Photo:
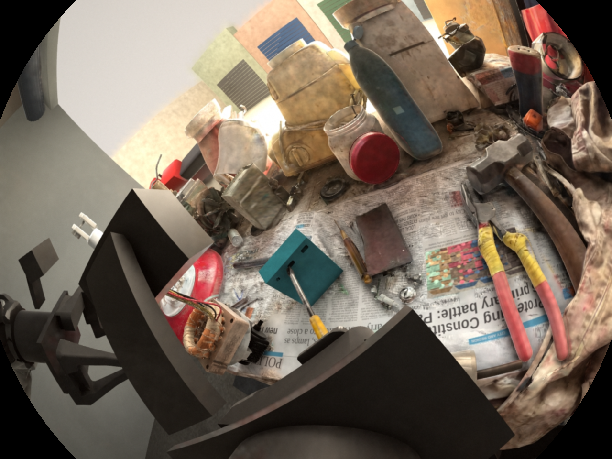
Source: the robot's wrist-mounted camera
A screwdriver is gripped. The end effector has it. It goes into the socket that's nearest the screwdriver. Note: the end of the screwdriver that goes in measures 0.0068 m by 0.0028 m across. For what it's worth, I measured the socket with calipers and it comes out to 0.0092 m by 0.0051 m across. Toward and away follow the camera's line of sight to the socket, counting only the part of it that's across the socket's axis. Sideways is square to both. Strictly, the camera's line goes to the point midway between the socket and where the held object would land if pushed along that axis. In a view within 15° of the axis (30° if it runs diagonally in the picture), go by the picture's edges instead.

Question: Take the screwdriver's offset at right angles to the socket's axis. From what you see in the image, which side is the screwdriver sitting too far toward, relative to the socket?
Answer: The left
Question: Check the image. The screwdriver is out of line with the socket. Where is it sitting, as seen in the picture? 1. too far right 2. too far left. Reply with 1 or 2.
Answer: 2
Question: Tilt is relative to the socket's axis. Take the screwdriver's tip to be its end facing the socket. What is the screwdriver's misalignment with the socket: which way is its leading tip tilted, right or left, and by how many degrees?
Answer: Right, 7 degrees
